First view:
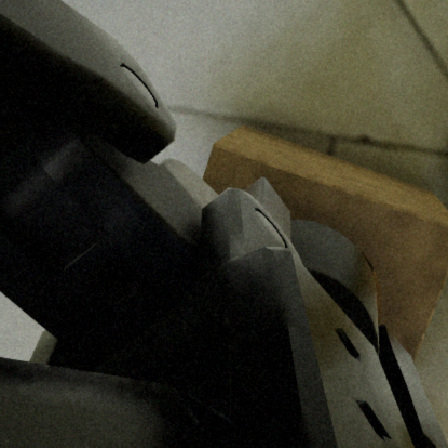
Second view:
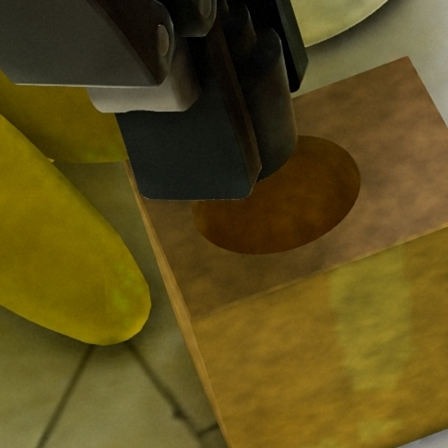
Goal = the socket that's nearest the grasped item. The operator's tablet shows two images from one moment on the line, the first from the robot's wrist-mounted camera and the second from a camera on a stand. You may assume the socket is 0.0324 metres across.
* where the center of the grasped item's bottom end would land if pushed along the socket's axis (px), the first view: (299, 270)

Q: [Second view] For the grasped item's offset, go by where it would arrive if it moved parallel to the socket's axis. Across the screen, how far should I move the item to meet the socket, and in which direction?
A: 6 mm to the right

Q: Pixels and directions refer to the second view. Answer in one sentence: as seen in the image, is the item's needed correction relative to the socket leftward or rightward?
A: Its needed correction is rightward.

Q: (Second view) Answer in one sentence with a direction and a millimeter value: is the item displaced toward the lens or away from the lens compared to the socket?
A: It is displaced 2 mm toward the lens.

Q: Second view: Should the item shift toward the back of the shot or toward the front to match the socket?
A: Toward the back
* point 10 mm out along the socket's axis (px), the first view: (293, 321)
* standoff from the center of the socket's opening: 16 mm
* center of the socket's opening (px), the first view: (296, 304)
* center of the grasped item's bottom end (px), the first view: (295, 295)

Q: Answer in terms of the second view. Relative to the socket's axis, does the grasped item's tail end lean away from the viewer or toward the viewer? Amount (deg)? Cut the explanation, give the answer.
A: away, 1.3°
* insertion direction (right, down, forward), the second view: [0.26, 0.72, 0.65]
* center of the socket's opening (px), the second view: (275, 193)
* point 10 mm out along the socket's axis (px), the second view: (263, 154)
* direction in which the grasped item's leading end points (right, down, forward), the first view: [0.05, -0.23, 0.97]

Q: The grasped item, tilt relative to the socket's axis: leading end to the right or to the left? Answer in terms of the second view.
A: left
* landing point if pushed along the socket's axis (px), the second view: (245, 210)
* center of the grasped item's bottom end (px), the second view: (225, 146)

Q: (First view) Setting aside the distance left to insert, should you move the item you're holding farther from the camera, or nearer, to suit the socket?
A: Farther

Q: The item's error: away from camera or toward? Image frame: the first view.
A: Toward the camera.

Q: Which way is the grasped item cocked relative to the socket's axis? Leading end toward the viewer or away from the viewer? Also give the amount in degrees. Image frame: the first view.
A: toward, 5.1°

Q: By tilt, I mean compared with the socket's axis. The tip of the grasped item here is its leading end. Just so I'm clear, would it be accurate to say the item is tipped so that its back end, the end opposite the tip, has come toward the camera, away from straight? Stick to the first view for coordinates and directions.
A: No
